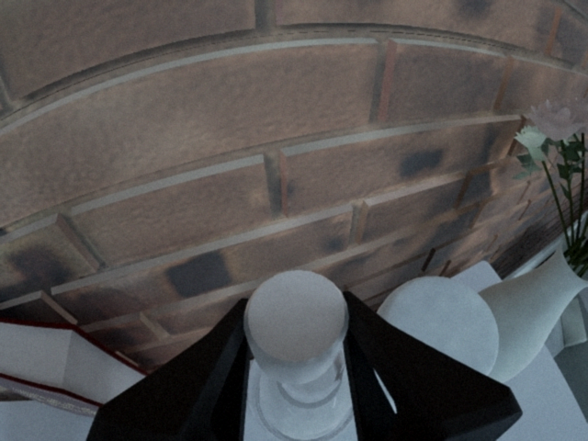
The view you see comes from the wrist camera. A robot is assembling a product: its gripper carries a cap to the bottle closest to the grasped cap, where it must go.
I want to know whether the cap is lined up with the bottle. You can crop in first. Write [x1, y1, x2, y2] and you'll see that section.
[230, 280, 380, 430]
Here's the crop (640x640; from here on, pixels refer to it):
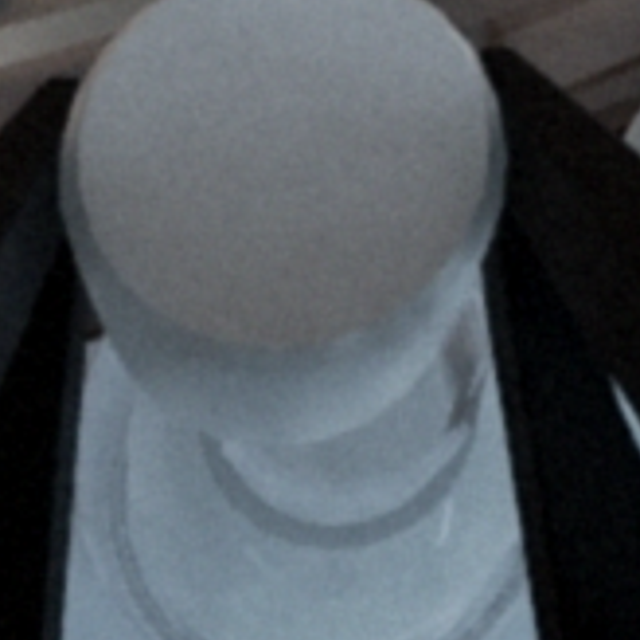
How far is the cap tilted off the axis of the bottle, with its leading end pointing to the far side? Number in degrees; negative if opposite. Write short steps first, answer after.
If it were straight, the cap would be seen about 19° from end-on
It's seen about 18° from end-on
Its upper end leans 19 - 18 = 1° to the near side, so its leading end points to the far side
Final answer: 1
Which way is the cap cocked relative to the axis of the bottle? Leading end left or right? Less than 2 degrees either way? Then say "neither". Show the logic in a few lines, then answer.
Leading end at [280, 260]
20 mm back along its center line: [282, 187]
If it were straight, that would be at [277, 184]
The difference has a component of 4.4 px right
At about 11.93 px/mm, that's 4.4 / 11.93 = 0.4 mm
Its upper end leans asin(0.4 / 20) = 1° that way, so its leading end points left
Final answer: neither
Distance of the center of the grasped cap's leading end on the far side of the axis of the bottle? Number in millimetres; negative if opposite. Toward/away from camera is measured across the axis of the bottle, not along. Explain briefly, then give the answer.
Leading end at [280, 260], bottle at [345, 356]
Gap along the axis ≈ 20.5 mm
Pushed straight on, it lands at [281, 317]
Its miss has a component of 35.8 px to the far side
Scale that way ≈ 8.37 px/mm
Offset = 35.8 / 8.37 = 4.3 mm
Final answer: 4.3
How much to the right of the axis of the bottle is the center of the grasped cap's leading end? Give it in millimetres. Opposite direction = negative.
-7.3
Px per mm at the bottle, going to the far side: 8.4
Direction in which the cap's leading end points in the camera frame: [0.00, 0.67, 0.74]
